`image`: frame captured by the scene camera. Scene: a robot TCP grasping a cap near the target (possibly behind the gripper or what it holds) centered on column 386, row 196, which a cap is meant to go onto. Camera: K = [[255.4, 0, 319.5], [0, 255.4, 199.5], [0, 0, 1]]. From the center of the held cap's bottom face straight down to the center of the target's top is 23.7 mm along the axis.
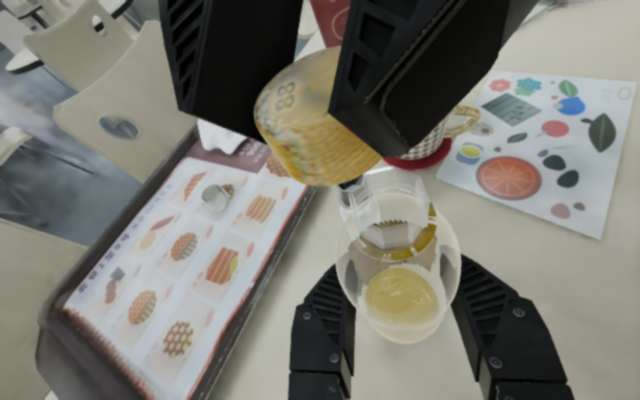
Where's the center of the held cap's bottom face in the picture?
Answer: [335, 139]
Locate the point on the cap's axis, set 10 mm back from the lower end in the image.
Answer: [322, 109]
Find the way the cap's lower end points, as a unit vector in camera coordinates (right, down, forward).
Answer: [0.35, 0.54, 0.77]
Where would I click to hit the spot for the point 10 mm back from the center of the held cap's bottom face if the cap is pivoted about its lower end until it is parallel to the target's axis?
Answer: [325, 109]
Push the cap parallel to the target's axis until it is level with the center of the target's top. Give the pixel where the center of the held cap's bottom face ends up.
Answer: [351, 189]
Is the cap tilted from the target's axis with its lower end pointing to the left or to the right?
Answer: Right
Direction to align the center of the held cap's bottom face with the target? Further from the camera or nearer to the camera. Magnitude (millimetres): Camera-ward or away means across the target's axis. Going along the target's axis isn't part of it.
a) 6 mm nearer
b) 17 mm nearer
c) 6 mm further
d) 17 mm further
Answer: a
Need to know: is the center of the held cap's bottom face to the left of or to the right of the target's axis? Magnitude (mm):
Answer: Left, 11 mm
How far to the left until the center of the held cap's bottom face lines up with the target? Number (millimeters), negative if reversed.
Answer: -11
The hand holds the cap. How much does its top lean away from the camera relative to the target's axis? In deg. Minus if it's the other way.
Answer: 2.5
